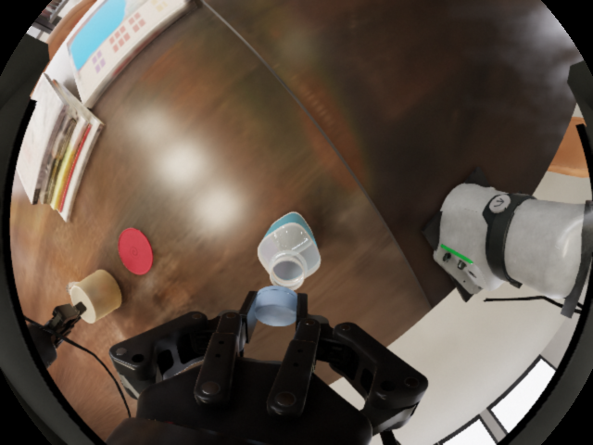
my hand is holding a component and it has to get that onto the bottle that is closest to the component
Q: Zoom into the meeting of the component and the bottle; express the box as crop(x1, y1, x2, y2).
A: crop(230, 230, 330, 330)
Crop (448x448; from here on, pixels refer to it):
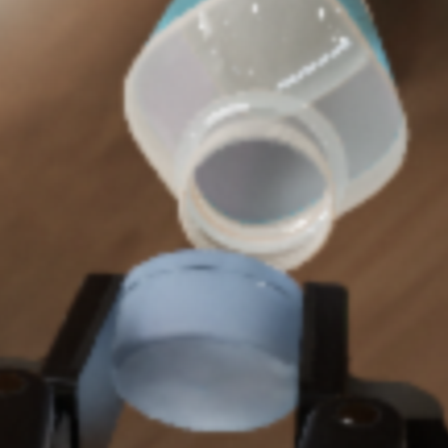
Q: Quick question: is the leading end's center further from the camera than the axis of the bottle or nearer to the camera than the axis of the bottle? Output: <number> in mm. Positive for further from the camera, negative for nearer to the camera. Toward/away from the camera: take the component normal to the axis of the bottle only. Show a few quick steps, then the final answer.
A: Leading end at (214, 306), bottle at (256, 208)
Gap along the axis ≈ 13.6 mm
Pushed straight on, it lands at (220, 269)
Its miss has a component of 66.1 px further from the camera
Scale that way ≈ 5.21 px/mm
Offset = 66.1 / 5.21 = 12.7 mm
Final answer: 12.7
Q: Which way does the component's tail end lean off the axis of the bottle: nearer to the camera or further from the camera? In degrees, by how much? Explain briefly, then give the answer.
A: If it were straight, the component would be seen about 29° from end-on
It's seen about 55° from end-on
Its tail end leans 55 - 29 = 26° further from the camera, so its leading end points nearer to the camera
Final answer: 26° further
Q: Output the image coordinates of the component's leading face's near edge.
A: (222, 248)
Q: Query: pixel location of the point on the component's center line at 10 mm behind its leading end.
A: (208, 357)
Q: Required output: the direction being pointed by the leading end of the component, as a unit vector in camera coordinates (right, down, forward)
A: [0.03, -0.57, 0.82]
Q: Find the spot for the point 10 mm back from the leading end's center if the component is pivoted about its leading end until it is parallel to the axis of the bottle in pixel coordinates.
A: (209, 337)
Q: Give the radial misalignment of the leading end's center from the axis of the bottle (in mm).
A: 13.6
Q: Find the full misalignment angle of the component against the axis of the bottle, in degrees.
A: 25
